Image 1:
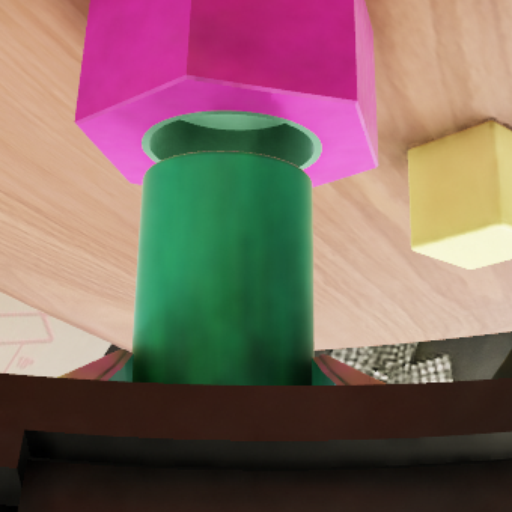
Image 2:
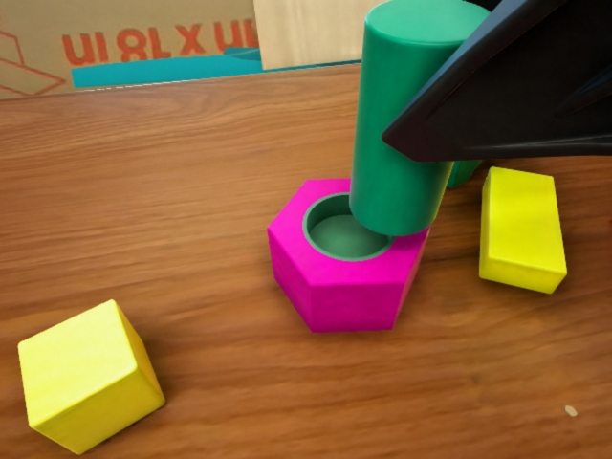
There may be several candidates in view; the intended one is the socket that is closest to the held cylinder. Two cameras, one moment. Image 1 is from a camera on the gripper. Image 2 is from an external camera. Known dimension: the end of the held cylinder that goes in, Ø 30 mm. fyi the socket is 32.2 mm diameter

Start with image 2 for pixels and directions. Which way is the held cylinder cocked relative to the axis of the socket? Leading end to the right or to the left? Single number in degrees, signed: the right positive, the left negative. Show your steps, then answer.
Leading end at (392, 205)
50 mm back along its center line: (417, 61)
If it were straight, that would be at (419, 61)
The difference has a component of 1.6 px to the left
At about 4.09 px/mm, that's 1.6 / 4.09 = 0.4 mm
Its back end leans asin(0.4 / 50) = 0° that way
=> 0
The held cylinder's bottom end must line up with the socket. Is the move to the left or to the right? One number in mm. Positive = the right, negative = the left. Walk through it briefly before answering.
Leading end at (392, 205), socket at (349, 224)
Gap along the axis ≈ 12.2 mm
Pushed straight in, it lands at (387, 229)
Its miss has a component of 38.6 px to the right
Scale that way ≈ 2.74 px/mm
Offset = 38.6 / 2.74 = 14.1 mm
=> -14.1
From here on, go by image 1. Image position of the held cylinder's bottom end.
(227, 180)
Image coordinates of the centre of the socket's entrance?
(231, 149)
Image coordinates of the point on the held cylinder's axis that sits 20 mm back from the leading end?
(224, 289)
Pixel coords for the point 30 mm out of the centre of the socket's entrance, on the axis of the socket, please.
(226, 297)
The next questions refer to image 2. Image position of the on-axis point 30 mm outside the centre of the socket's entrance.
(354, 159)
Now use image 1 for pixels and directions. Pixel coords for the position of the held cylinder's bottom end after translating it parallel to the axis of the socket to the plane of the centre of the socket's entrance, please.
(230, 118)
